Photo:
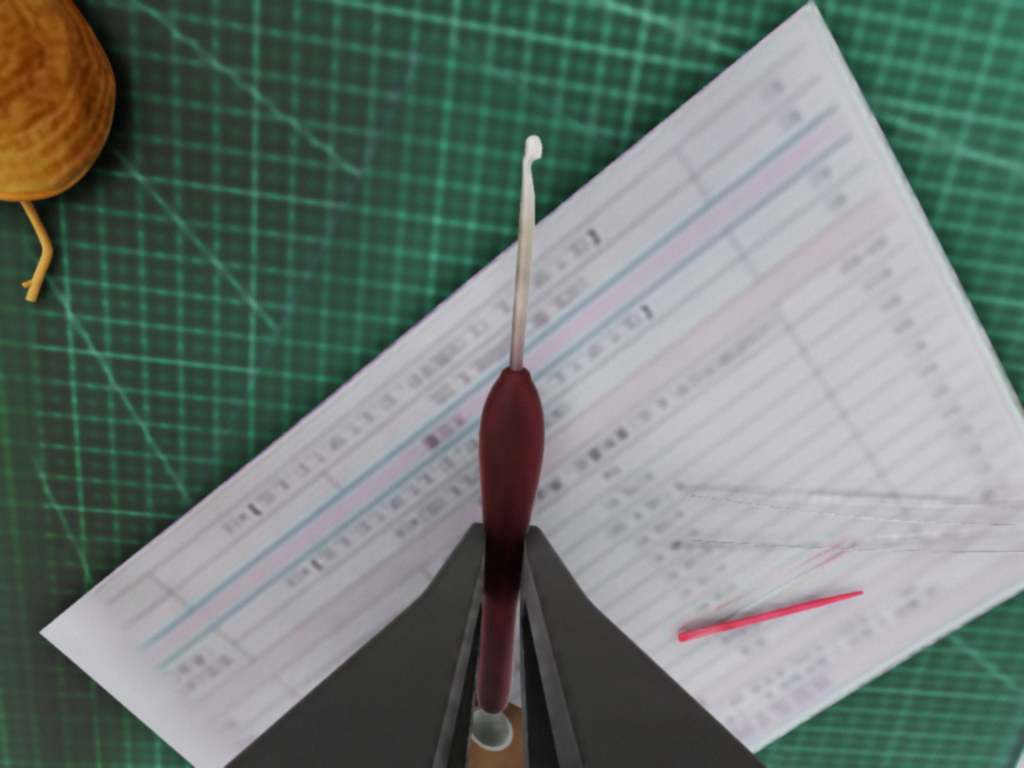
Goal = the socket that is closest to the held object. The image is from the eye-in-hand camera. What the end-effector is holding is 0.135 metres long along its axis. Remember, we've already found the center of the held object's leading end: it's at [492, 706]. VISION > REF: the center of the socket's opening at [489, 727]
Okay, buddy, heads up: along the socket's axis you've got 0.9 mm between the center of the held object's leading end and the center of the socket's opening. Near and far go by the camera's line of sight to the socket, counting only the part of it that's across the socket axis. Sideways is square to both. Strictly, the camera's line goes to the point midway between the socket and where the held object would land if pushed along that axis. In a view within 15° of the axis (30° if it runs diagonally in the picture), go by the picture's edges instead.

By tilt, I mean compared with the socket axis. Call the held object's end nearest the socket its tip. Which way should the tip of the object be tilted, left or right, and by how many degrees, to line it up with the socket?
Left, 15.9 degrees
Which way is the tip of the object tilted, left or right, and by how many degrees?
Right, 15.9 degrees
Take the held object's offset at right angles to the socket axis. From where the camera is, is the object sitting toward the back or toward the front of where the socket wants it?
back
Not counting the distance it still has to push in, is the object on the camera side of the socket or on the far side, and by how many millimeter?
On the far side, 4.1 mm.
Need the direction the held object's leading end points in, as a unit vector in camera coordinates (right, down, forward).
[-0.06, 0.86, 0.50]
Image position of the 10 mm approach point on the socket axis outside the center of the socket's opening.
[504, 707]
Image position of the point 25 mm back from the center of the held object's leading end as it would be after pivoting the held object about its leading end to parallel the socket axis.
[530, 652]
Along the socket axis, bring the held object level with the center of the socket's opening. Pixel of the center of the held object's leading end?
[491, 708]
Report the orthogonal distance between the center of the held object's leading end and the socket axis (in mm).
4.7
